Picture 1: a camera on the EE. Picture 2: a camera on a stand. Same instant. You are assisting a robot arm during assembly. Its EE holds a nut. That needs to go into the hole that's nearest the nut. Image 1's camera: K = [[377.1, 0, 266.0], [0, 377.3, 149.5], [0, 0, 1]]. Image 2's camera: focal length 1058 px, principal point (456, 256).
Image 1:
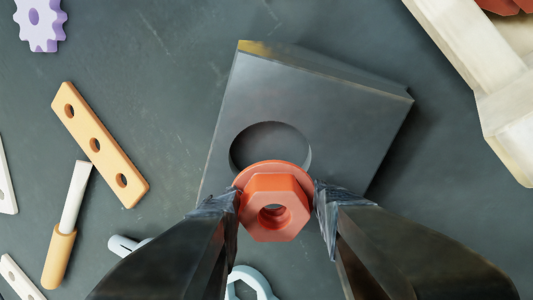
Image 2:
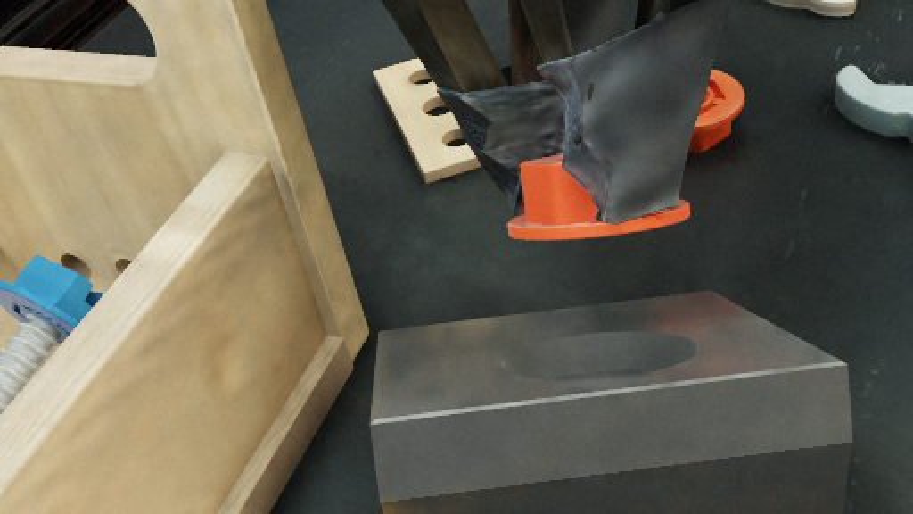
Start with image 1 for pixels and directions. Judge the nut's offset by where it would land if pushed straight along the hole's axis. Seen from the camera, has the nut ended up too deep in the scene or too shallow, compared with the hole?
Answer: Too deep
